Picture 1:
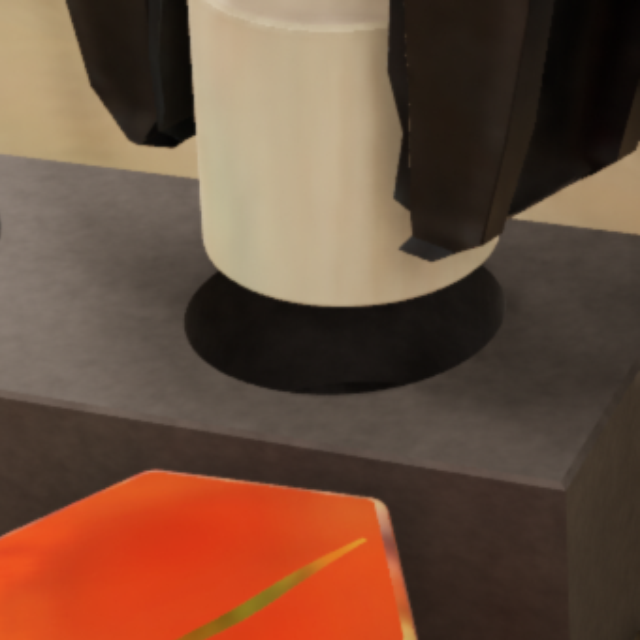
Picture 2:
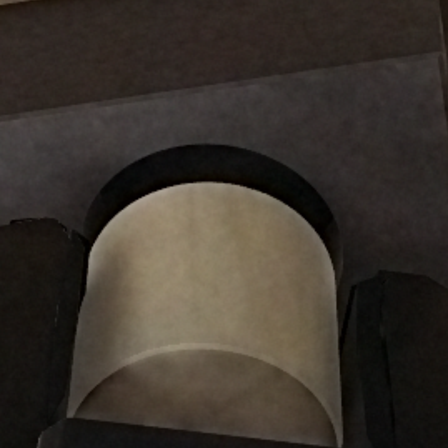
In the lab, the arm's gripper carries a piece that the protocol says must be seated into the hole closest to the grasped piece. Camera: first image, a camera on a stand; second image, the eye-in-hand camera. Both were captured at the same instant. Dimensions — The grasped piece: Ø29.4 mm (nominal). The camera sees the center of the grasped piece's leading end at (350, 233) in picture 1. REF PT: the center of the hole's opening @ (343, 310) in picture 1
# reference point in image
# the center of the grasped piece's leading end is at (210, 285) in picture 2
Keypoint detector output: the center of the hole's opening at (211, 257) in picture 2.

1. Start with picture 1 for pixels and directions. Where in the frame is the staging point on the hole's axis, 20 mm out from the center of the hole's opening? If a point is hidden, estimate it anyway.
(331, 133)

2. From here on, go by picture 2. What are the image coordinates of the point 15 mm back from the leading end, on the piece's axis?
(206, 365)

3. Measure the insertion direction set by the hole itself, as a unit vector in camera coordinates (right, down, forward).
[0.04, -0.61, 0.79]

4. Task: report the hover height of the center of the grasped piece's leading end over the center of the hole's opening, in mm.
8.2

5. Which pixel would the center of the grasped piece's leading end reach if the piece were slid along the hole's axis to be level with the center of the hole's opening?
(214, 246)

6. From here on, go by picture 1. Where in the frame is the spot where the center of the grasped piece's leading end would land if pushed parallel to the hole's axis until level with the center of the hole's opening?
(355, 304)

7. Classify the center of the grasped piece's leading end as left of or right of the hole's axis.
Right

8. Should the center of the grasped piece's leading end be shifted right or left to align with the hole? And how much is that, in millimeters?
1.2 mm left

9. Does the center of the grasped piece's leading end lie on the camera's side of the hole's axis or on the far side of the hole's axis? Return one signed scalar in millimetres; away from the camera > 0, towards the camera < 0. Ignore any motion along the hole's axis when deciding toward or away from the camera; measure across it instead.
+1.2

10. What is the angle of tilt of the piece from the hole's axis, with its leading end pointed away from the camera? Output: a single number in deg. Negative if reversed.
+1

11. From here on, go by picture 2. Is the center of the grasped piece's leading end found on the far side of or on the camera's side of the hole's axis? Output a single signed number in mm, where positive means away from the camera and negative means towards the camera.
-1.7
